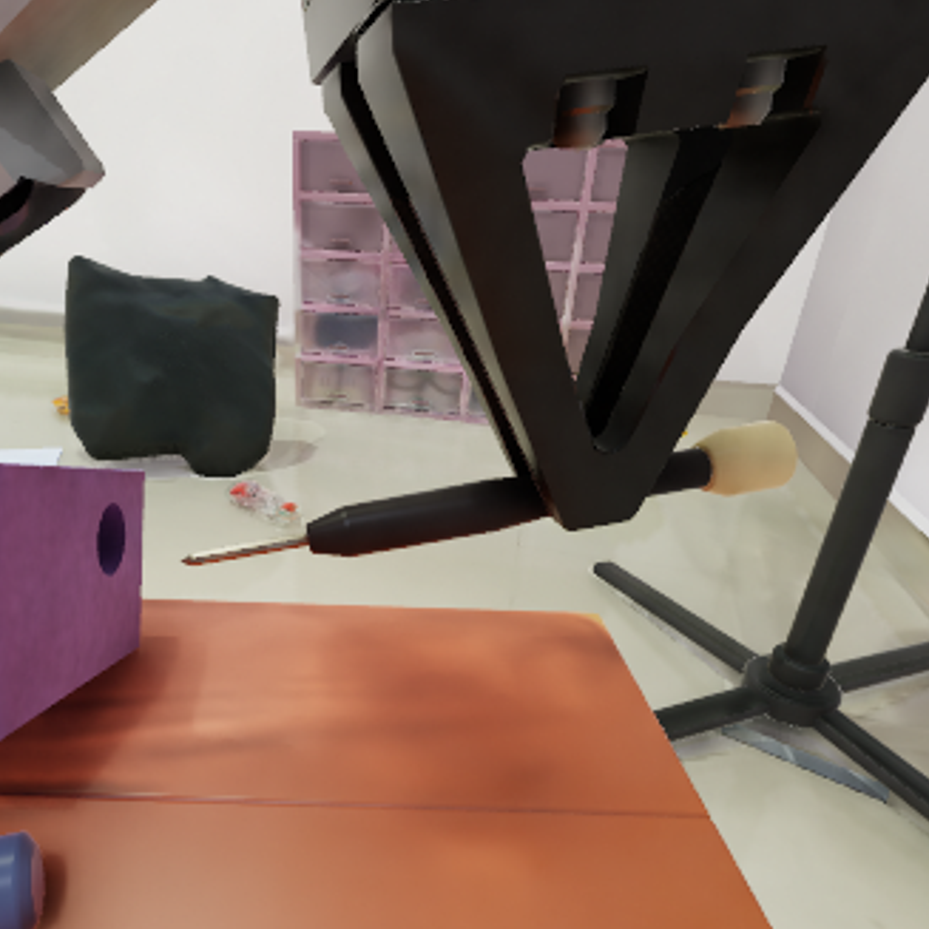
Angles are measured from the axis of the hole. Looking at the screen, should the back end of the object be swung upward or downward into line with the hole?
downward

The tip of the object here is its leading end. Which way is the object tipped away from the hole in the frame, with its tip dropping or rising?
dropping

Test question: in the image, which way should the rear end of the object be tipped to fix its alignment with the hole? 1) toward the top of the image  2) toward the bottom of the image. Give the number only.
2

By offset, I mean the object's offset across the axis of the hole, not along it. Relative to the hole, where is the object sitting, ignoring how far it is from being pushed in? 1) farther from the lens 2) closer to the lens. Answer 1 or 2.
2

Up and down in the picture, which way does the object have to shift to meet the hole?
Up

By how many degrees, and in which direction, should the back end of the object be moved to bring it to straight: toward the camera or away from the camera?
7°, toward the camera

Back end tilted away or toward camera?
away

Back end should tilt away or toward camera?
toward
